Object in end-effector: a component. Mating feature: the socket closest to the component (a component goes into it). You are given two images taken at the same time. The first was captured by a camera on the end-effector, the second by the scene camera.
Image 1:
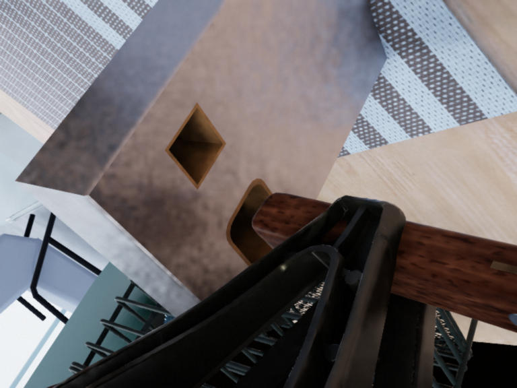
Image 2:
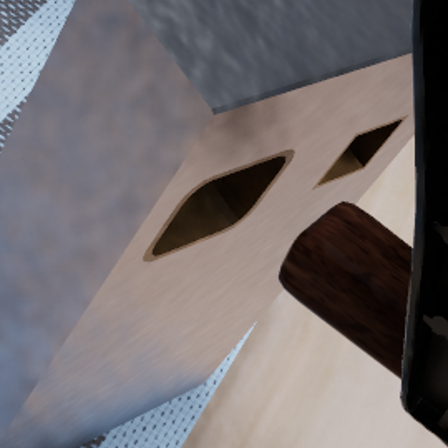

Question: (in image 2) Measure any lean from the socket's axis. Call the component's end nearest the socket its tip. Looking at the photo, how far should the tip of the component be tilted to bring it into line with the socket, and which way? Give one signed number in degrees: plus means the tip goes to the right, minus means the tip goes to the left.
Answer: 15°

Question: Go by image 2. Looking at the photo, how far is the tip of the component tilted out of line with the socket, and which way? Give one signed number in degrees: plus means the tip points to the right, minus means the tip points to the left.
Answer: -15°

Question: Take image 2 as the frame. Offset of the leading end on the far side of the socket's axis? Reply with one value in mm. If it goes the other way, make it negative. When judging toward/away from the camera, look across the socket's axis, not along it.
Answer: 4.5

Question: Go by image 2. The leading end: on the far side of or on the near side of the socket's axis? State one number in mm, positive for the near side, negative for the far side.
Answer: -4.5
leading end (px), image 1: [274, 223]
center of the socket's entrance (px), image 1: [259, 228]
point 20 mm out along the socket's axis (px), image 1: [326, 242]
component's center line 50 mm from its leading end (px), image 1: [465, 276]
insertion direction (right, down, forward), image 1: [-0.79, -0.13, 0.60]
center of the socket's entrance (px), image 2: [219, 206]
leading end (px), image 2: [307, 237]
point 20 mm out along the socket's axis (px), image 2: [303, 318]
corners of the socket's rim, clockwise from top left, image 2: [194, 186], [295, 150], [240, 223], [143, 261]
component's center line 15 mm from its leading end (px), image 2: [390, 301]
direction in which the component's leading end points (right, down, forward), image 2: [-0.77, -0.62, 0.13]
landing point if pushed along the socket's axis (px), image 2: [265, 181]
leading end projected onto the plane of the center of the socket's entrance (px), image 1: [241, 216]

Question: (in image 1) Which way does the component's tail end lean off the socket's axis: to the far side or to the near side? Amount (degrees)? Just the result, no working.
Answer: near side, 15°

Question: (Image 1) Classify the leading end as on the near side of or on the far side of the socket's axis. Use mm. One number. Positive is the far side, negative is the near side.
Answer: -8.2

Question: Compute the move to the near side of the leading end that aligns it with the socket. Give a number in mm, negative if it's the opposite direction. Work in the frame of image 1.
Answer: -8.2
